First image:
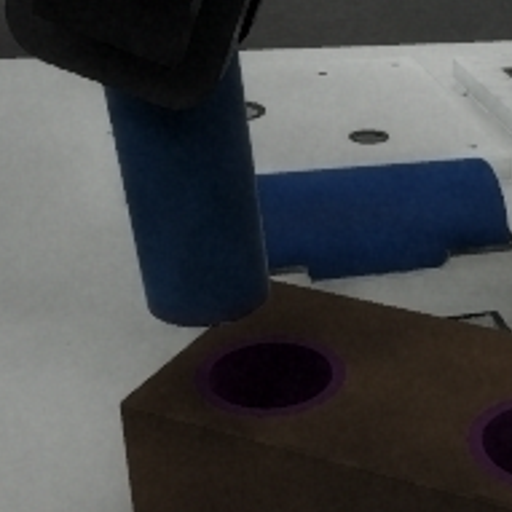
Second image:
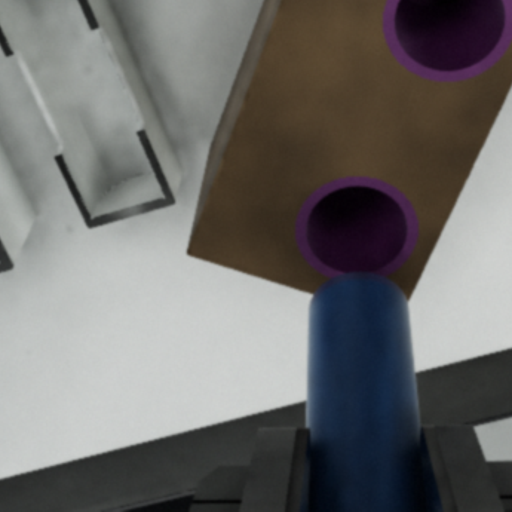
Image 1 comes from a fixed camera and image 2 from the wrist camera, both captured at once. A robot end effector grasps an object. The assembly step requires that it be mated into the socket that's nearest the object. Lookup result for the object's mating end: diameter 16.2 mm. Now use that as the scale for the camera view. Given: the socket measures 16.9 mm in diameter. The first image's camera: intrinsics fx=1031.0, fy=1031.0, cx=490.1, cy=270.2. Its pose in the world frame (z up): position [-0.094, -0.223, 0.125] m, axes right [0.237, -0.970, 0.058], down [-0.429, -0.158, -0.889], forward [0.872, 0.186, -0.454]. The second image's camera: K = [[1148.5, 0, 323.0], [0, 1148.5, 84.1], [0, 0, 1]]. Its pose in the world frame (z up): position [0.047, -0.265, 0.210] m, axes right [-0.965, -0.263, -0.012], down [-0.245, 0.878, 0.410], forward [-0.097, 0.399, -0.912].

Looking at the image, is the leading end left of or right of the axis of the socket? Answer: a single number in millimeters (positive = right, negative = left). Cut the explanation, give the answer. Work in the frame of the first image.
-7.4
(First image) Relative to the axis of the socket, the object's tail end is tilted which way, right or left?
left
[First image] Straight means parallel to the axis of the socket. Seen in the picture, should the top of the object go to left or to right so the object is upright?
right
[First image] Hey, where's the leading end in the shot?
(210,298)
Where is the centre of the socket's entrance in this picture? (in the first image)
(271,373)
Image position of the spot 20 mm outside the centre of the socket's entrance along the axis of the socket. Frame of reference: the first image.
(265,243)
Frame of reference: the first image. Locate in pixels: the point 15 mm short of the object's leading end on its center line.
(193,194)
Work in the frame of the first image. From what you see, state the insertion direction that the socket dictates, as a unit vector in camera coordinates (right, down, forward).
[-0.06, 0.89, 0.45]
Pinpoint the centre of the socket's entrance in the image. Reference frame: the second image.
(356,230)
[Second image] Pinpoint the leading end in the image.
(358,309)
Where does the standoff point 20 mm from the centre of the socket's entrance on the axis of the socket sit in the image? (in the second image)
(358,300)
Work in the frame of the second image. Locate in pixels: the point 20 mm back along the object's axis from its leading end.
(362,399)
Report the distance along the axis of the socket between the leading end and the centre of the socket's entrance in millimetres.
11.7 mm
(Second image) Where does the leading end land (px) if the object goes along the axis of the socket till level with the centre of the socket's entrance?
(357,269)
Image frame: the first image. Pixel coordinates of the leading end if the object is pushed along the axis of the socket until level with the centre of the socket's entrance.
(215,372)
